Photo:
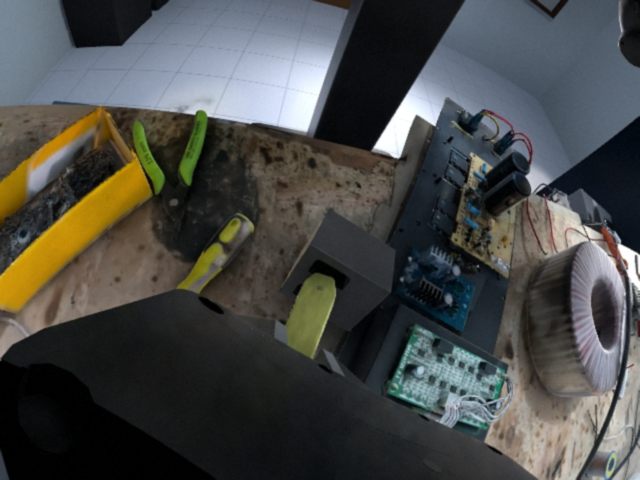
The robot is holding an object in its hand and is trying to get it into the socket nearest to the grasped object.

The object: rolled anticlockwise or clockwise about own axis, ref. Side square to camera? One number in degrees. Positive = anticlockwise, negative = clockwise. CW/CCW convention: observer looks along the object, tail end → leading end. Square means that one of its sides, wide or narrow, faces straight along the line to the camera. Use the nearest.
8

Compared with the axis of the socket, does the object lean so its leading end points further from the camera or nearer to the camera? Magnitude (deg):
3° nearer

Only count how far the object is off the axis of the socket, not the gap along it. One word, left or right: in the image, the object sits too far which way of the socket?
left

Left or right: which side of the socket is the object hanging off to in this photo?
left

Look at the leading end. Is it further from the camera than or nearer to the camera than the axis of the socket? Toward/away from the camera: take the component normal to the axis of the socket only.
Further

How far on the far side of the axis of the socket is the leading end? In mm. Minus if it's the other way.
2.2

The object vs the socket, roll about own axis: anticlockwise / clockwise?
Anticlockwise
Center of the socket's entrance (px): x=329, y=274
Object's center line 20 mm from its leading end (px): x=314, y=301
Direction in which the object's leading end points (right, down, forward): [0.29, -0.57, 0.77]
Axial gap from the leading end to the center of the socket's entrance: 2.9 mm
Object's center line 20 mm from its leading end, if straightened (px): x=315, y=300
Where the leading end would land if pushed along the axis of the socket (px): x=325, y=275
